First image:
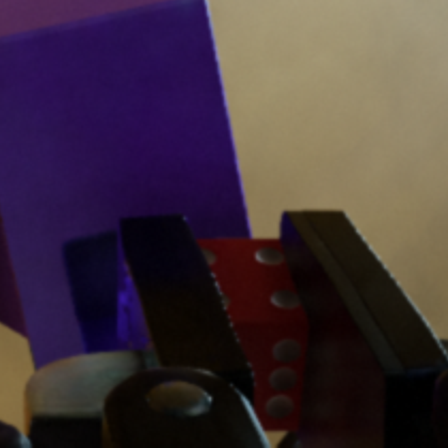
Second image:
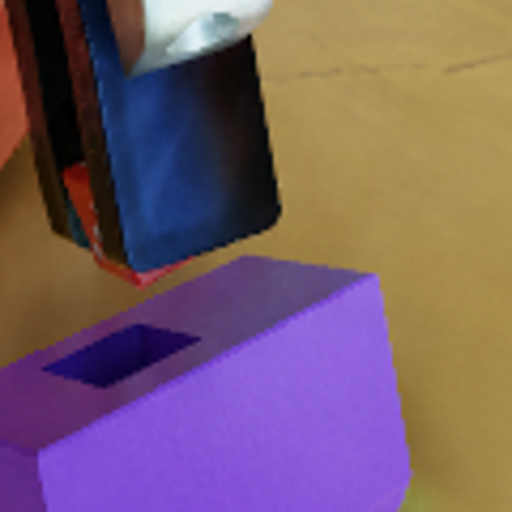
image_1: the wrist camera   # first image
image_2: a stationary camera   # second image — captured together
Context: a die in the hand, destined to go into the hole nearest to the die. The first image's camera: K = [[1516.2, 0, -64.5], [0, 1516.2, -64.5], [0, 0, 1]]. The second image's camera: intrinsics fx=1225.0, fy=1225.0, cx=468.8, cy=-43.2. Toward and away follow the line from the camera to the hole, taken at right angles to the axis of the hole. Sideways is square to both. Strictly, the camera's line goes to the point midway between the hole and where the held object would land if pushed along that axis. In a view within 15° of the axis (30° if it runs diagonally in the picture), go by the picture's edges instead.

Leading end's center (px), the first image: [220, 290]
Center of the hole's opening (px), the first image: [135, 286]
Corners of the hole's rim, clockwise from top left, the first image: [59, 241], [187, 214], [210, 331], [85, 357]
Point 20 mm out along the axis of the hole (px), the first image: [161, 369]
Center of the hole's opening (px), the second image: [121, 353]
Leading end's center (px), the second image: [168, 251]
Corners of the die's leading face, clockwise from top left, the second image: [96, 269], [192, 214], [241, 232], [140, 292]
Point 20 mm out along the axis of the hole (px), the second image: [94, 209]
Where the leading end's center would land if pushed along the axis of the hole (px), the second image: [186, 349]
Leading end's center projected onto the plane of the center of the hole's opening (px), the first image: [198, 239]

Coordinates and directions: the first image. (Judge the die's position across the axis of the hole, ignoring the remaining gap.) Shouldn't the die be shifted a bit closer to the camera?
No

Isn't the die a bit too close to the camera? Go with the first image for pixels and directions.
Yes

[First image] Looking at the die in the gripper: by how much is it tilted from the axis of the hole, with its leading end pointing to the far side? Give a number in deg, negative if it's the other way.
-11

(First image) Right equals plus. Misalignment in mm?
9.0 mm

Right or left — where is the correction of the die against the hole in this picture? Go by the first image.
Left

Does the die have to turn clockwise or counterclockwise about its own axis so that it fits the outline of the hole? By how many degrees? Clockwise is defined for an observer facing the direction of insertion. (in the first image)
13° counterclockwise

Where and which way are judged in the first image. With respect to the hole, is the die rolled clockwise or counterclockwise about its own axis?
Clockwise

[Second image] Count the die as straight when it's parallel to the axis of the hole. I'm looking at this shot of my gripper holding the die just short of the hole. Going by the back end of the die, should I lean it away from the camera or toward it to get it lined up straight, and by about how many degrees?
Away from the camera, 5°
